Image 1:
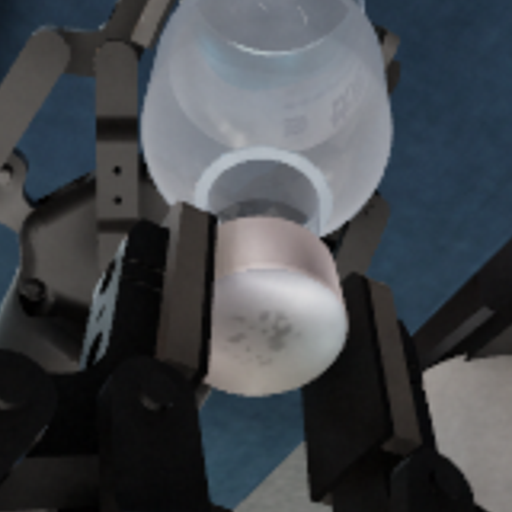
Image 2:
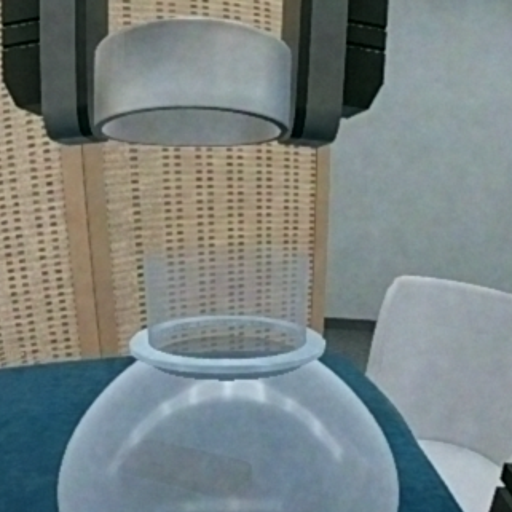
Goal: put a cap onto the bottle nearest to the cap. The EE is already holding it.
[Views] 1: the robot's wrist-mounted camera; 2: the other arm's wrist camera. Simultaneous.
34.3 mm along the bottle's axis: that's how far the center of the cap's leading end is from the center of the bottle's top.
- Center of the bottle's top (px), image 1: [262, 205]
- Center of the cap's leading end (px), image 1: [255, 283]
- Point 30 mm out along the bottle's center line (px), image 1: [258, 300]
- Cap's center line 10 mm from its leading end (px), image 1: [259, 318]
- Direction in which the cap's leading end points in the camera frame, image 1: [-0.07, -0.63, 0.78]
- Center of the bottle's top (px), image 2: [227, 336]
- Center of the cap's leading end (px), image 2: [191, 129]
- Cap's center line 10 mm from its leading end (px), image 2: [192, 75]
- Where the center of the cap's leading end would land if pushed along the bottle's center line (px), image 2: [197, 325]
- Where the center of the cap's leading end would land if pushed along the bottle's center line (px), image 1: [261, 173]
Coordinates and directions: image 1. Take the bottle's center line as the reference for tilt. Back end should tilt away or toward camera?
away
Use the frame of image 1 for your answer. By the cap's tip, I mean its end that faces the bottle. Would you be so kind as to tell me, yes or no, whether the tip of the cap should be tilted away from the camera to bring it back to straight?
No
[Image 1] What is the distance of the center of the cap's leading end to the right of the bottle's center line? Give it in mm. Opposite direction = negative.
-0.7
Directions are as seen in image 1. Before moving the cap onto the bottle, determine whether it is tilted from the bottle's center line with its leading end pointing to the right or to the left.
Left
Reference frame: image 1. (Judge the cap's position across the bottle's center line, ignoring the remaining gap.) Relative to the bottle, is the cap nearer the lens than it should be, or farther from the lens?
Nearer
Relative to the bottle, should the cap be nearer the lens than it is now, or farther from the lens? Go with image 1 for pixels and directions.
Farther
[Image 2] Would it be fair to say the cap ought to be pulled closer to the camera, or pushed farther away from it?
pulled
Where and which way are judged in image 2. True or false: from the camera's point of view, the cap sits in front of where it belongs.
False
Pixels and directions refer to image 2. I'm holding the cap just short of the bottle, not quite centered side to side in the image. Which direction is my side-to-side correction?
Rightward.
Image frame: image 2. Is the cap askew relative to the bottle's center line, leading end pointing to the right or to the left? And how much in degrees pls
Left, 3°
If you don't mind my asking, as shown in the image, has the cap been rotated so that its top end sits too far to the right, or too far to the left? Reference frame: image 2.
Its top end sits 3° too far to the right.
